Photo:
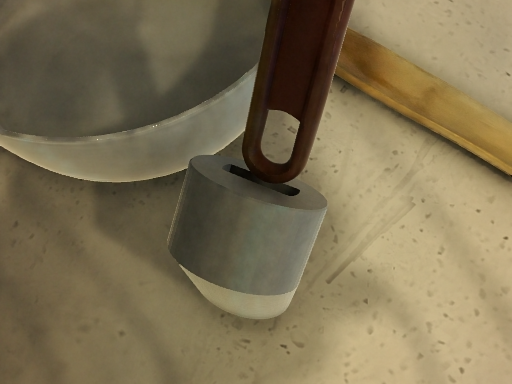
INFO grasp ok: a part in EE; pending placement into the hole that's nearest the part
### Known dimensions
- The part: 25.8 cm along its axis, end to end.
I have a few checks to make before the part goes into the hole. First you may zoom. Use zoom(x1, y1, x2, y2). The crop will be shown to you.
zoom(130, 0, 390, 260)
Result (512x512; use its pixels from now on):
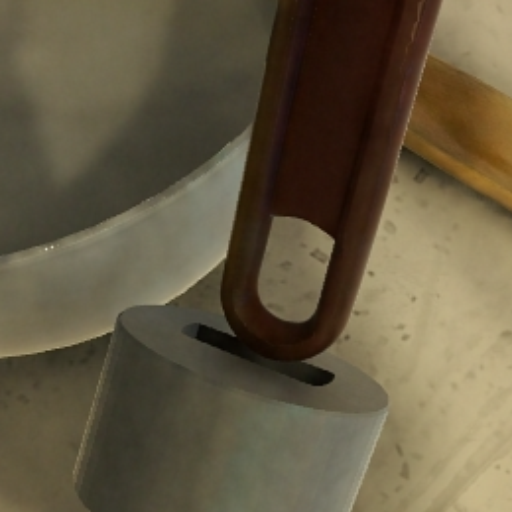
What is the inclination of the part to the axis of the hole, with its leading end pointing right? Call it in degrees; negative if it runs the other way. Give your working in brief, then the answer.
Leading end at [271, 355]
30 mm back along its center line: [318, 173]
If it were straight, that would be at [333, 169]
The difference has a component of 13.1 px left
At about 6.85 px/mm, that's 13.1 / 6.85 = 1.9 mm
Its tail end leans asin(1.9 / 30) = 4° that way, so its leading end points right
Final answer: 4
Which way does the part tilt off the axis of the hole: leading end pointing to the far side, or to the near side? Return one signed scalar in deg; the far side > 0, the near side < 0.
14
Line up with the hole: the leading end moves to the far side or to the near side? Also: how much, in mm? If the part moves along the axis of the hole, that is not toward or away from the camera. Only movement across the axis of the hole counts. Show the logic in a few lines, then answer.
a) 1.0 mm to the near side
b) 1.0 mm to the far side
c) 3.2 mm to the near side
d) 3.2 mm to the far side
Leading end at [271, 355], hole at [256, 354]
Gap along the axis ≈ 1.4 mm
Pushed straight in, it lands at [268, 363]
Its miss has a component of 4.7 px to the near side
Scale that way ≈ 1.48 px/mm
Offset = 4.7 / 1.48 = 3.2 mm
Final answer: d
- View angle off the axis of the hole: 76 degrees
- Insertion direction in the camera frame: [-0.30, 0.92, 0.26]
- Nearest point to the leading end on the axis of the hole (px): [259, 346]
